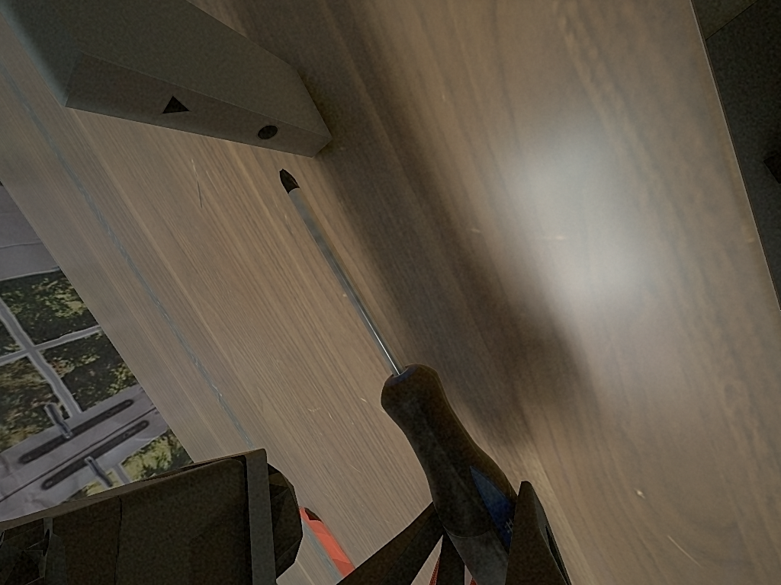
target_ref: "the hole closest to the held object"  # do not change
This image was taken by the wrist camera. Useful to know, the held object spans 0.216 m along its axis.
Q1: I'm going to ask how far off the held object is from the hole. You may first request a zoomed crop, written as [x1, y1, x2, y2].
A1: [200, 110, 330, 240]
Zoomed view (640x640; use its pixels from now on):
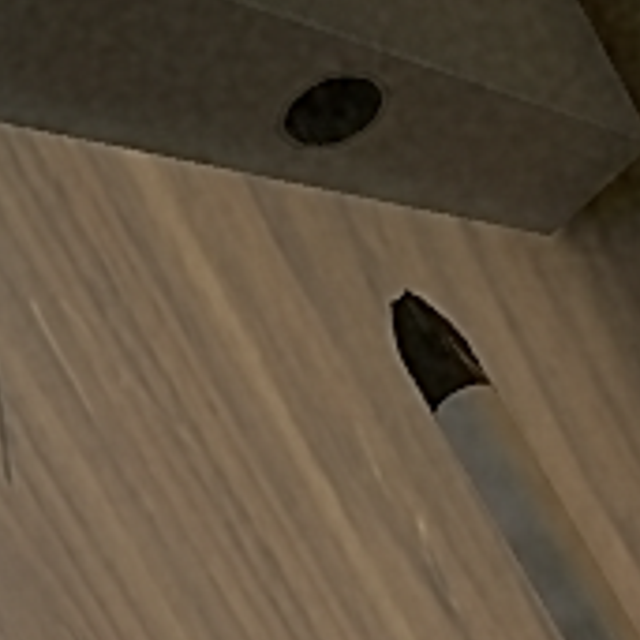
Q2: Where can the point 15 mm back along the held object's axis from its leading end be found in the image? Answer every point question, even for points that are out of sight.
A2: (489, 445)
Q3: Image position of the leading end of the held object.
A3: (405, 300)
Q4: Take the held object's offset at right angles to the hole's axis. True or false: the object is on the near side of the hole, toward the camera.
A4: True
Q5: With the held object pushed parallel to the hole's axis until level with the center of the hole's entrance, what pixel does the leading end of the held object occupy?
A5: (286, 90)
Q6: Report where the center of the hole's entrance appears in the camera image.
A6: (333, 112)
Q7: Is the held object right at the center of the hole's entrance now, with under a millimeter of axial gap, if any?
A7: no
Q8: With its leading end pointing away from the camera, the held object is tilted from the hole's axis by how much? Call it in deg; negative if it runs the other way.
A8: 8
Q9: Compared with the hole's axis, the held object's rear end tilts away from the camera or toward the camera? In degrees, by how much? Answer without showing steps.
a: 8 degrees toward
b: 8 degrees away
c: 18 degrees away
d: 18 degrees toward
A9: a
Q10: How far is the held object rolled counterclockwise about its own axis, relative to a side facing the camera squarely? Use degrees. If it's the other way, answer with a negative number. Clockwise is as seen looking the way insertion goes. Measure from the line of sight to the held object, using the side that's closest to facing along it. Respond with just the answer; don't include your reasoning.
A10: 20
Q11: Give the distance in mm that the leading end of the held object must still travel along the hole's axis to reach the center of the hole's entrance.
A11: 19.8 mm
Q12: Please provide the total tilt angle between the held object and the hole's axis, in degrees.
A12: 8
